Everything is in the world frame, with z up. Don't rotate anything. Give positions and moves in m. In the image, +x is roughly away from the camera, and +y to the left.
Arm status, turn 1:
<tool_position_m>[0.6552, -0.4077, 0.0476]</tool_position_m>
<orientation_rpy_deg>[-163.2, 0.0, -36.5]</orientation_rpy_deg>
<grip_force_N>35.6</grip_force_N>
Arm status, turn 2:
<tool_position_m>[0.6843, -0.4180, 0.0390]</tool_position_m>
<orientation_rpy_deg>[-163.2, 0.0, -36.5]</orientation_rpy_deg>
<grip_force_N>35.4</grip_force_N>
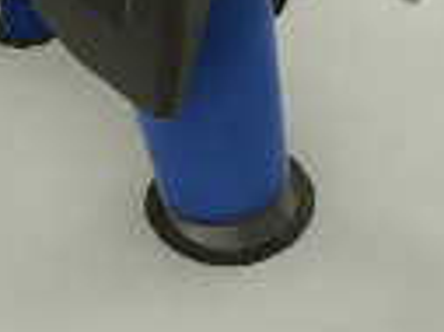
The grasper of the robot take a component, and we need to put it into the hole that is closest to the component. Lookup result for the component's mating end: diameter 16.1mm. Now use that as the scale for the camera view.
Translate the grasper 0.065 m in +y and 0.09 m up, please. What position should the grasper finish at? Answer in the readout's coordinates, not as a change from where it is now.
[0.6843, -0.3530, 0.1290]
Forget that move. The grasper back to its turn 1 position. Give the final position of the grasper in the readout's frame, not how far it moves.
[0.6552, -0.4077, 0.0476]
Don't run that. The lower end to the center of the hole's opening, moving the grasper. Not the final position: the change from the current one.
[0.0014, -0.0008, -0.0047]
